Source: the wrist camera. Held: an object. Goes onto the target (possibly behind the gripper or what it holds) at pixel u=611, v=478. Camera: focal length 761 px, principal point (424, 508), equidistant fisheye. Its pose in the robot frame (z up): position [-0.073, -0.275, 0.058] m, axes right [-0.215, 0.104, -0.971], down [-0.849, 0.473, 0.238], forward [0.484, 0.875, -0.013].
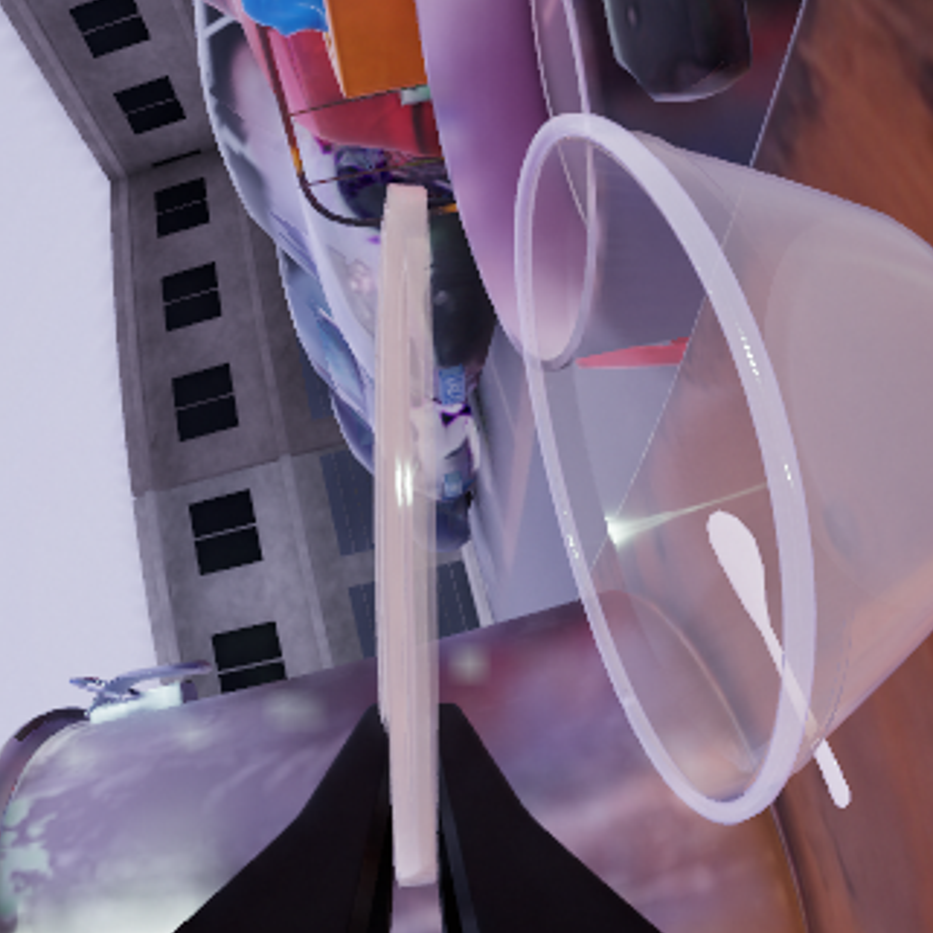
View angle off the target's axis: 75 degrees
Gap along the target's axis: 37.7 mm
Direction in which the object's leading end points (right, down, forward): [1.00, -0.01, 0.01]

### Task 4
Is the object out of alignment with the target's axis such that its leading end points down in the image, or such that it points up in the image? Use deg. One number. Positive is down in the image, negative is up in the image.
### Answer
13
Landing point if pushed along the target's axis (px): (598, 492)
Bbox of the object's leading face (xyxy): [423, 186, 438, 883]

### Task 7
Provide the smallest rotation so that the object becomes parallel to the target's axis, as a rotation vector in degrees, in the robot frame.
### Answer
[-6, -11, 0]

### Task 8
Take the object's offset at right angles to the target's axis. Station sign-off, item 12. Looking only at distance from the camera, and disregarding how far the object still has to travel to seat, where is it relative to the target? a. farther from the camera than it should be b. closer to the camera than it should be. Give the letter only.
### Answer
a
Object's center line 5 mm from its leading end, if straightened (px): (406, 540)

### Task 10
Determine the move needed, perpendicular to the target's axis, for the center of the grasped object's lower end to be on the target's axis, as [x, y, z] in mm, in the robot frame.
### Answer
[-4.1, -12.9, 0.0]
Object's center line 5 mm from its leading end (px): (405, 535)

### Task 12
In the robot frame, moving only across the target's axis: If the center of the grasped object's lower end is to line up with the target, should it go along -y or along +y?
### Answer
-y
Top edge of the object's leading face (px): (424, 216)
